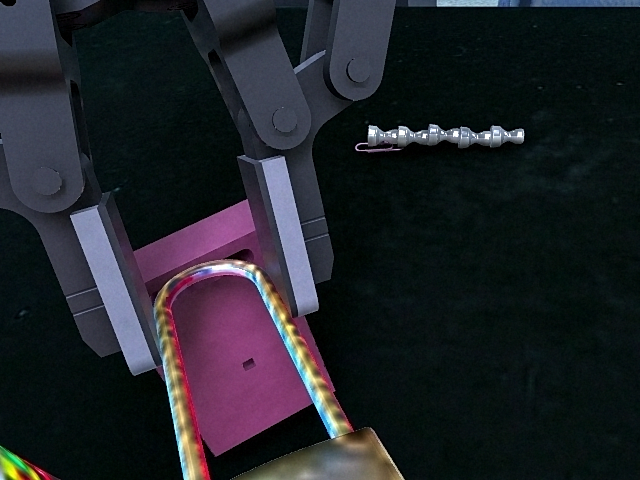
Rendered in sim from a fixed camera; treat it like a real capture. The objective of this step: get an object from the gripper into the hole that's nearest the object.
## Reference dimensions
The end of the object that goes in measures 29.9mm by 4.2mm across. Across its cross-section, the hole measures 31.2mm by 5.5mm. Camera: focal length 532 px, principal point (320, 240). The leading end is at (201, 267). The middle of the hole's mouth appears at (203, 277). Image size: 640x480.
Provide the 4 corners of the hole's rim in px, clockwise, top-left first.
(146, 295), (250, 246), (256, 260), (155, 310)
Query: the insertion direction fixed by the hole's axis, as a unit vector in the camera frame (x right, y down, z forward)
[-0.38, -0.43, 0.82]
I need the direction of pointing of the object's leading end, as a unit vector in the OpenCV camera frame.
[-0.39, -0.46, 0.80]
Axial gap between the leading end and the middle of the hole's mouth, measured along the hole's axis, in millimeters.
3 mm
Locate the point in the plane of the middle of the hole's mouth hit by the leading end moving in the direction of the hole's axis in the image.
(199, 261)
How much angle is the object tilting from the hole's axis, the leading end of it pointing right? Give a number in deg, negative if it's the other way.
0
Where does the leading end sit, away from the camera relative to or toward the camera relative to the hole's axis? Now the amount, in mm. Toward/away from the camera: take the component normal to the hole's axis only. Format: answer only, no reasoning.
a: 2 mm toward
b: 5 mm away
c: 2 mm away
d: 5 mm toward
d
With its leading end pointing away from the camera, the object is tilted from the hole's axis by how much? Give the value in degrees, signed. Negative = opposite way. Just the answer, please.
-2
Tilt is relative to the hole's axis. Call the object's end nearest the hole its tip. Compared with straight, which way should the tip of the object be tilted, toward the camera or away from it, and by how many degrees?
Away from the camera, 2°
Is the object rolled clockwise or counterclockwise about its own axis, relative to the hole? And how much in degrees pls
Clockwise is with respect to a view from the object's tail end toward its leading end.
Clockwise, 10°
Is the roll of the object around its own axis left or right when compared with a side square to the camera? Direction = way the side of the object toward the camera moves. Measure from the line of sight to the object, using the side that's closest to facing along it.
Right
